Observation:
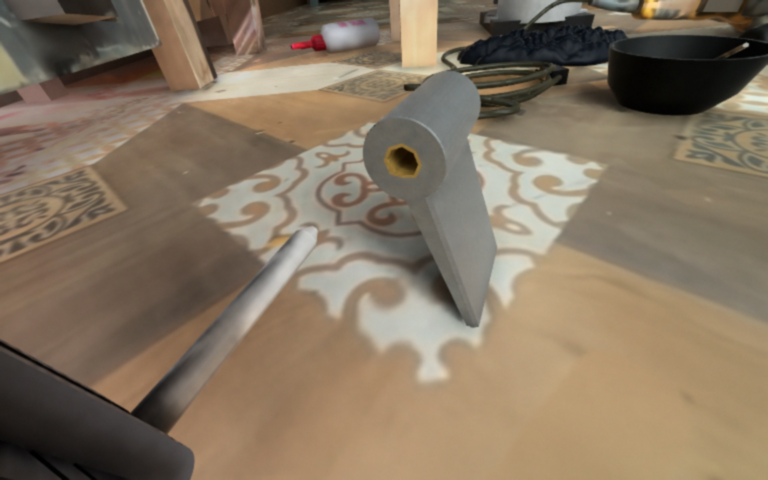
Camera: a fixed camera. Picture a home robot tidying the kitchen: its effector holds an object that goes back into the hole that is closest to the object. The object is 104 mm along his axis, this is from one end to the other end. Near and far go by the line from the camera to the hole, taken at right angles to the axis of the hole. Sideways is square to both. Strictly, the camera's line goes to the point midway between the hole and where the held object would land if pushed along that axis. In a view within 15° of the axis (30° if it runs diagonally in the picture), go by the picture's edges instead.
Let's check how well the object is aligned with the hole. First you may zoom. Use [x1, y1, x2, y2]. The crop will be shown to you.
[210, 90, 490, 370]
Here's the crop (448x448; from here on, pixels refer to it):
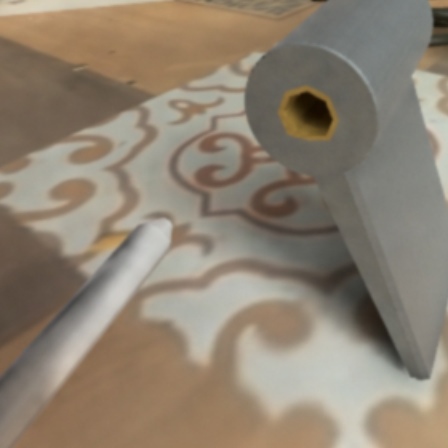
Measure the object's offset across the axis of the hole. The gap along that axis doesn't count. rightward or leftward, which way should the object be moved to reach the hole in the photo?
rightward
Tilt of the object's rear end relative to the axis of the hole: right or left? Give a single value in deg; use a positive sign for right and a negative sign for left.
2
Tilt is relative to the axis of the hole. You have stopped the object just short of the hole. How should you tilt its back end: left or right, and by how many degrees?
Left, 2°
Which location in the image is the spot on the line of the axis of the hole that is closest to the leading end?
x=225, y=219
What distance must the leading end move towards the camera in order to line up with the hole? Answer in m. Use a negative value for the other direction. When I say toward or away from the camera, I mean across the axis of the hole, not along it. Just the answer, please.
0.0085
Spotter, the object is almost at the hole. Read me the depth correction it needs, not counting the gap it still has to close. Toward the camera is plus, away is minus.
+8.5 mm
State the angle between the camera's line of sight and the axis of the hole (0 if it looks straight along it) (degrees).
34
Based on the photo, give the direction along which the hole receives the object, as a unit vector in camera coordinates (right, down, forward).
[0.40, -0.61, 0.68]
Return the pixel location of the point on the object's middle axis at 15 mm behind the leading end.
x=96, y=305
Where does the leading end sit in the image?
x=166, y=223
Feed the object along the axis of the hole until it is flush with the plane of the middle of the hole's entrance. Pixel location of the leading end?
x=256, y=126
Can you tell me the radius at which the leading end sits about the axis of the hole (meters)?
0.0101
